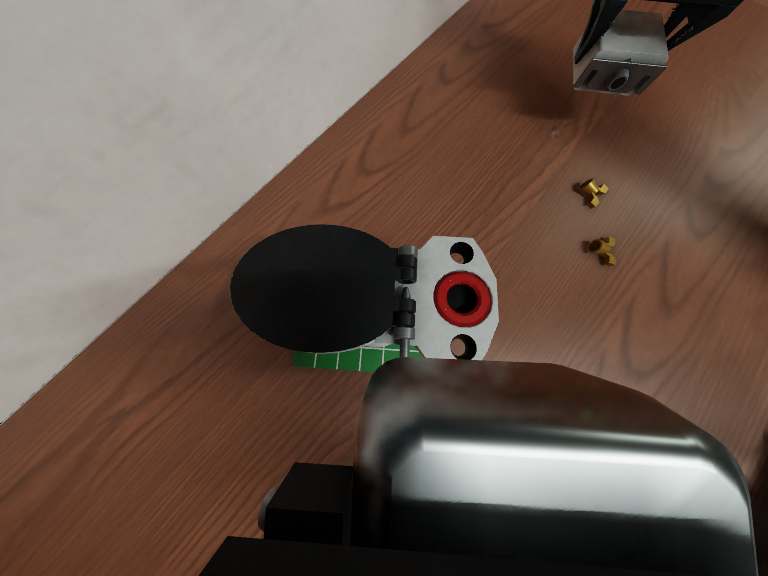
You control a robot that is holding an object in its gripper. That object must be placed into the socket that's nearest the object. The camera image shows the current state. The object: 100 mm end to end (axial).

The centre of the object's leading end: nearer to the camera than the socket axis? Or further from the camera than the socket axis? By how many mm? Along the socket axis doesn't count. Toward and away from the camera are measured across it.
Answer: Hard to tell from this view: probably between 3.0 mm nearer and 8.0 mm further. I'd look again from closer, or from another side.
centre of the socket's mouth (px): [406, 281]
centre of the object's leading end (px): [406, 286]
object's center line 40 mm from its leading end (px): [404, 351]
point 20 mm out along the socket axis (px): [405, 312]
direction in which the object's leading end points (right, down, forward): [0.05, -0.97, 0.24]

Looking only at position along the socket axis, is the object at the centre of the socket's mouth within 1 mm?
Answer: no
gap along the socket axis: 2.9 mm
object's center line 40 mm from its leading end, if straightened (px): [403, 351]
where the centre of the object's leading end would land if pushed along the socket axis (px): [406, 282]
